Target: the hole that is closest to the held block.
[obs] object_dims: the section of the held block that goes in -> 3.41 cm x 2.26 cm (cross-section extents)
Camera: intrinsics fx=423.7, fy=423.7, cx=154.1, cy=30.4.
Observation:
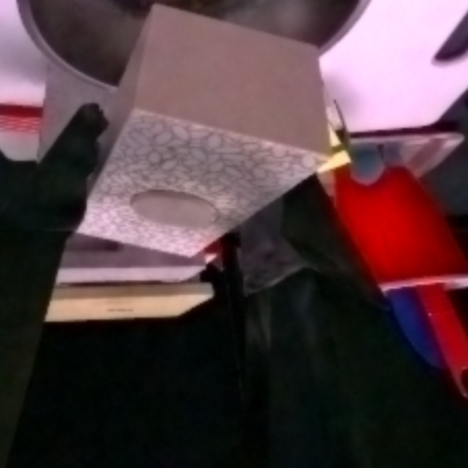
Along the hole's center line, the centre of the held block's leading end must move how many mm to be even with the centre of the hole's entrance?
Unclear from this far: about 86 to 109 mm. A closer look would help.
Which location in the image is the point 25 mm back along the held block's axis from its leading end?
(159, 171)
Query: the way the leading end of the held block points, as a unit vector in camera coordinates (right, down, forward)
[-0.23, 0.61, 0.75]
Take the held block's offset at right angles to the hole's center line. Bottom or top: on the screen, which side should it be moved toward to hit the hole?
top
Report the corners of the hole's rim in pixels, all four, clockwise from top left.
(52, 197), (123, 199), (124, 250), (47, 251)
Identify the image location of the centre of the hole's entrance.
(87, 223)
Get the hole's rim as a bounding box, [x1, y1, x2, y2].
[47, 197, 124, 251]
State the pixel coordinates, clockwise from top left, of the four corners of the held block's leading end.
(90, 153), (197, 178), (191, 257), (70, 231)
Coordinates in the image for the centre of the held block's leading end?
(138, 203)
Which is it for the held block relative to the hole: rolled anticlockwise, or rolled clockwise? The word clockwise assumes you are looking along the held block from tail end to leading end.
Clockwise
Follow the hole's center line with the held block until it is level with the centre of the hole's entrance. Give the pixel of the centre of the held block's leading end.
(97, 265)
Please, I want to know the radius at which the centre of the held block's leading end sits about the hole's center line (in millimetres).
18.5
